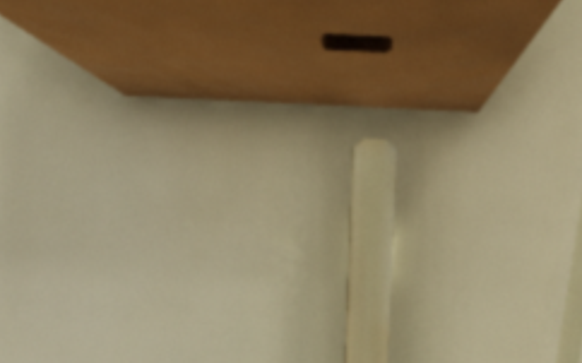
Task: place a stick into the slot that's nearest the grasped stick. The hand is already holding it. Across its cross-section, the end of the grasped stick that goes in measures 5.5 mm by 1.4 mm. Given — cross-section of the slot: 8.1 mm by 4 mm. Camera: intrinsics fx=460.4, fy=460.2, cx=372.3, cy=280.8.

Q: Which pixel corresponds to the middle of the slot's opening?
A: [356, 43]

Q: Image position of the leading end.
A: [375, 139]

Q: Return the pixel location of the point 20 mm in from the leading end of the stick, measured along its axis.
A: [366, 309]

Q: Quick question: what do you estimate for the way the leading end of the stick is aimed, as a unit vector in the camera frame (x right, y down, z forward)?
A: [0.05, -0.99, -0.14]

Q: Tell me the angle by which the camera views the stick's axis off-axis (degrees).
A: 81 degrees

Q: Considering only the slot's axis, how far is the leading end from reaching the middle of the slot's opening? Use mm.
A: 10.7 mm

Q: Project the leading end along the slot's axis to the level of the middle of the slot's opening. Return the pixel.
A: [379, 45]

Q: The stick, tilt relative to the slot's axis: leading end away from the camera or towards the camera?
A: towards

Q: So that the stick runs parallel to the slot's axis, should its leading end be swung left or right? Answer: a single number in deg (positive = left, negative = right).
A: 0
